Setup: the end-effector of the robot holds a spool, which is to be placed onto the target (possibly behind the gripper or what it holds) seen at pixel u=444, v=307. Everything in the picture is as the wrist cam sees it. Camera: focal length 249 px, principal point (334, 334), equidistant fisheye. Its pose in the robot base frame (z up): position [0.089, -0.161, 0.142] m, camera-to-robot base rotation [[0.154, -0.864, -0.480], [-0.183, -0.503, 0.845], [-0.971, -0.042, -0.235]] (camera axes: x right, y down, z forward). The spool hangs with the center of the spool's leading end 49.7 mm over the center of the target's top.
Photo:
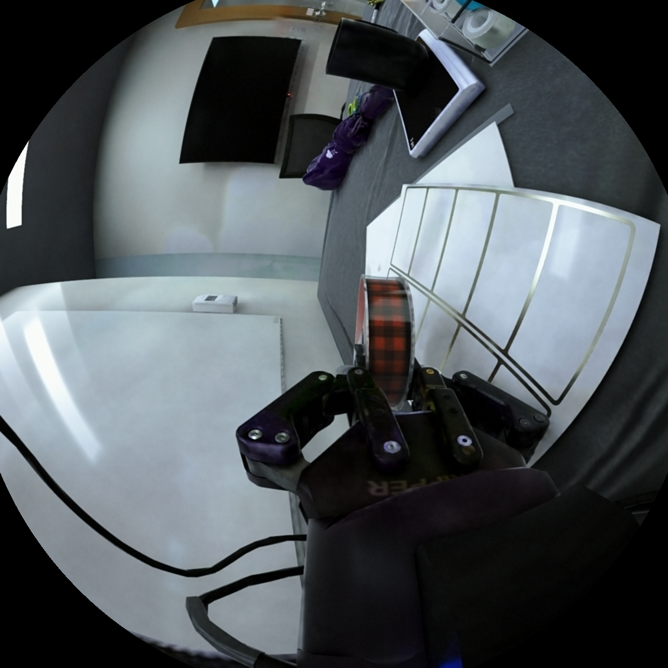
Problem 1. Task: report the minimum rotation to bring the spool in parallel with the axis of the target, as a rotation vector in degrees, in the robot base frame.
[13, 8, 0]
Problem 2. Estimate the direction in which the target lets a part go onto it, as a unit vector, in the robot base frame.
[0.00, 0.00, -1.00]
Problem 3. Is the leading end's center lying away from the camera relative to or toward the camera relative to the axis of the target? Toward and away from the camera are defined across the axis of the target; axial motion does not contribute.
Toward
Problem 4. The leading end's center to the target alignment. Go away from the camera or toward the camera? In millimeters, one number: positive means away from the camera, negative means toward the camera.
9.2
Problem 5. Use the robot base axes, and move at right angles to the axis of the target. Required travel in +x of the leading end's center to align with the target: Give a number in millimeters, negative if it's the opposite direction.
24.4
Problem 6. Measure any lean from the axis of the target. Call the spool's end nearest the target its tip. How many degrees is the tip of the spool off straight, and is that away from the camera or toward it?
15°, toward the camera
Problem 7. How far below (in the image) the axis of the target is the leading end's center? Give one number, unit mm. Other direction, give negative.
31.5
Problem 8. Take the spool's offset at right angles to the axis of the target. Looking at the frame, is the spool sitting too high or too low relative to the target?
Too low
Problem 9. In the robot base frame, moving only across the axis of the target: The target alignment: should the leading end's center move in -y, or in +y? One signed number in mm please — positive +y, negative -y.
22.0
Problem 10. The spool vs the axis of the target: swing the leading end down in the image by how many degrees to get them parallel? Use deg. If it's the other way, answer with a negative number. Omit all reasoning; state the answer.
1
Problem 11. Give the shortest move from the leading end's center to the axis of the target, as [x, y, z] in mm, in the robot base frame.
[24.4, 22.0, 0.0]
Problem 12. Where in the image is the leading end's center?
(396, 343)
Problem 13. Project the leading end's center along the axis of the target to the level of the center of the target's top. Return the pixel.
(448, 345)
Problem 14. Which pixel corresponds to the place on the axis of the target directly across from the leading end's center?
(393, 301)
